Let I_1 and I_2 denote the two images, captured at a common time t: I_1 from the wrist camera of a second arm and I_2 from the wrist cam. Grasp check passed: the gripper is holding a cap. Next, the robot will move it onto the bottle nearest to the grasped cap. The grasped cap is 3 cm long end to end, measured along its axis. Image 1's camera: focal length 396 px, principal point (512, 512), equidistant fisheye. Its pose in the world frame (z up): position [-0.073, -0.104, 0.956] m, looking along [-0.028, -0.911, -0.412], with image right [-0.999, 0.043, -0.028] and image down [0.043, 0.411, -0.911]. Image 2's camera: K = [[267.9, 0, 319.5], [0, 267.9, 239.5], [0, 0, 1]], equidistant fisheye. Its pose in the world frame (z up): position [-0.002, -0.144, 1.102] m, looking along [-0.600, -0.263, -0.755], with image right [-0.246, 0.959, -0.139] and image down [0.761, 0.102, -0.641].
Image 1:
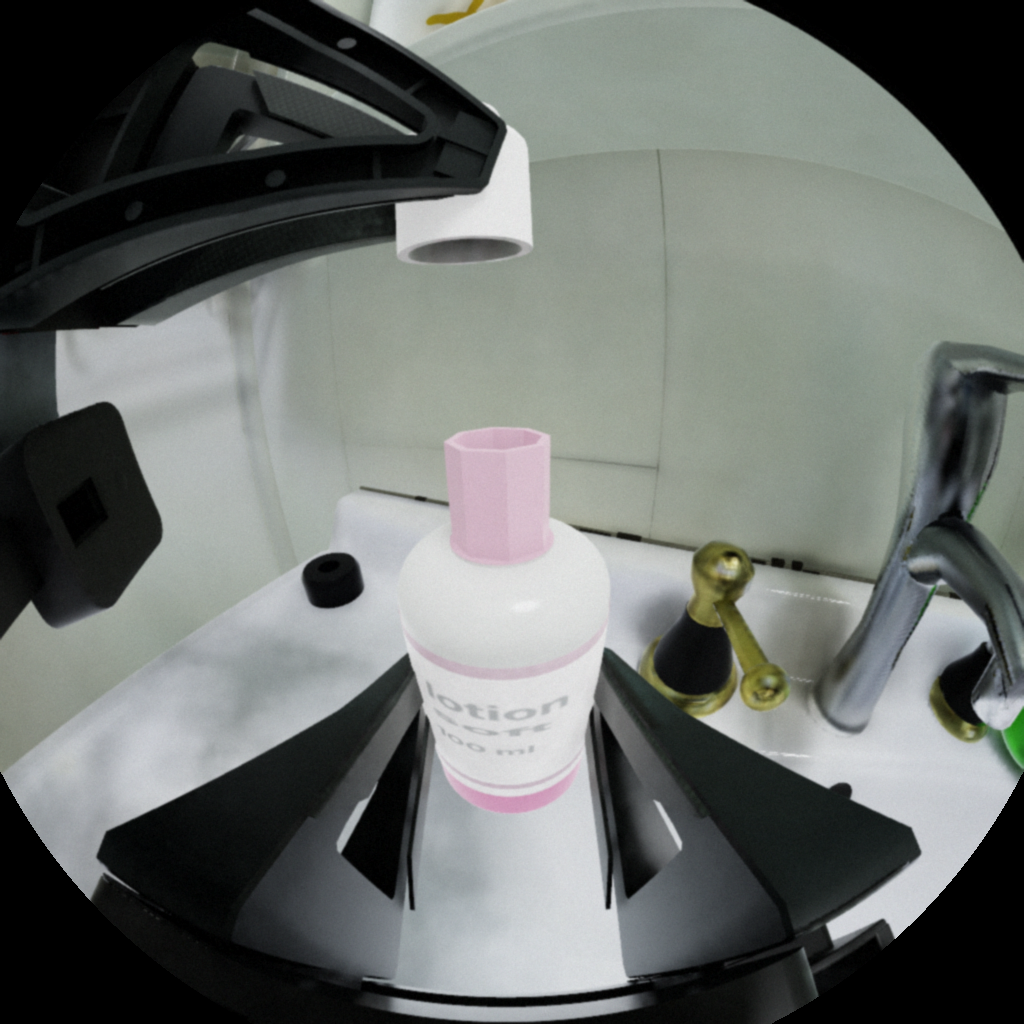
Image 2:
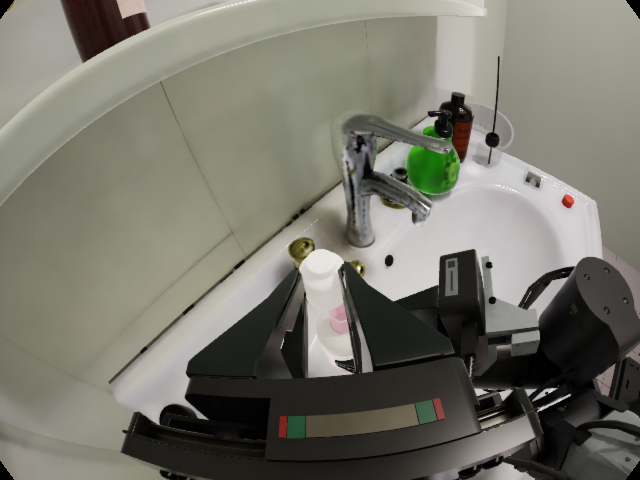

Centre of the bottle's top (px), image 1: (497, 437)
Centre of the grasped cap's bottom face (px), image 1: (464, 252)
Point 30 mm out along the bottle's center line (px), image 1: (490, 263)
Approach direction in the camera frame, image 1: [0.03, 0.91, 0.41]
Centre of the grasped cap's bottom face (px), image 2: (326, 290)
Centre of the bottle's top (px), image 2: (341, 310)
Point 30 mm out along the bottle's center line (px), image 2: (337, 288)
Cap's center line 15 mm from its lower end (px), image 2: (323, 276)
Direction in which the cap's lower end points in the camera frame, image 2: [0.13, 0.63, 0.77]
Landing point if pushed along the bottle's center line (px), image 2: (332, 315)
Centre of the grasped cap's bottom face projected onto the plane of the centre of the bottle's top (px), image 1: (472, 432)
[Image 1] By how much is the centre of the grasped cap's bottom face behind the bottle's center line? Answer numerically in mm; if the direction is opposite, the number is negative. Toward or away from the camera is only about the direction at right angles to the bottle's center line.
5
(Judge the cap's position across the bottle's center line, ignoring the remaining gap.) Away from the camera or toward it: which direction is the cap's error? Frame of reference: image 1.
Away from the camera.
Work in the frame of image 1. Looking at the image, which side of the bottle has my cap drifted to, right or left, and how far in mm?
Left, 4 mm
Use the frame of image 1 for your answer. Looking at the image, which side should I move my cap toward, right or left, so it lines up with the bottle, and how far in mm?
Right, 4 mm
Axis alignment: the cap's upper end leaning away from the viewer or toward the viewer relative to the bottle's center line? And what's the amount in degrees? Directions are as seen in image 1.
1° toward
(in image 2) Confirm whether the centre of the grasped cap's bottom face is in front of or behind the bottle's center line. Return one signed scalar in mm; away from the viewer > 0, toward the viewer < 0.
-2
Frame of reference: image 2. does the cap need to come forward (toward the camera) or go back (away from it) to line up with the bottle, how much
back, 2 mm
